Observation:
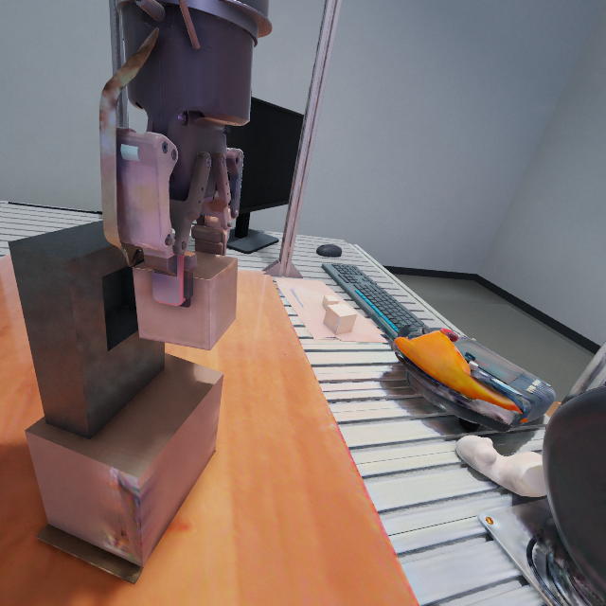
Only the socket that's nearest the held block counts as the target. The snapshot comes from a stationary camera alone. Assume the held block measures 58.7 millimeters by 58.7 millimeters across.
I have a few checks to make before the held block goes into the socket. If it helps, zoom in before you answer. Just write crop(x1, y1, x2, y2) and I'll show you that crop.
crop(30, 200, 250, 420)
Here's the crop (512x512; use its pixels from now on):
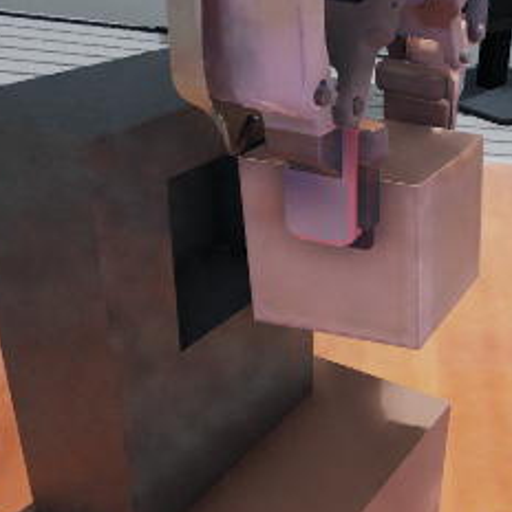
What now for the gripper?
Swing the held block's back end 7 deg toward the bottom of the picture, pivoting on its leading end. Move the held block 12.3 mm toward the bottom of the picture and 15.1 mm to the near side. Then slide it straight in.
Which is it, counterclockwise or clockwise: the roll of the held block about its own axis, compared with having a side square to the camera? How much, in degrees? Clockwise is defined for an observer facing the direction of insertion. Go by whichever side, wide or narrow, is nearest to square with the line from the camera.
26 deg counterclockwise
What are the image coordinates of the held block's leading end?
[296, 210]
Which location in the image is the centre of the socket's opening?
[242, 231]
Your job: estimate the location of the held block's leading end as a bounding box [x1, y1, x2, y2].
[236, 111, 340, 320]
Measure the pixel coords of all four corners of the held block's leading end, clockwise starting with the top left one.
[236, 155], [334, 111], [340, 251], [253, 320]
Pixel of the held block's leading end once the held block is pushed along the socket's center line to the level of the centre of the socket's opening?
[279, 205]
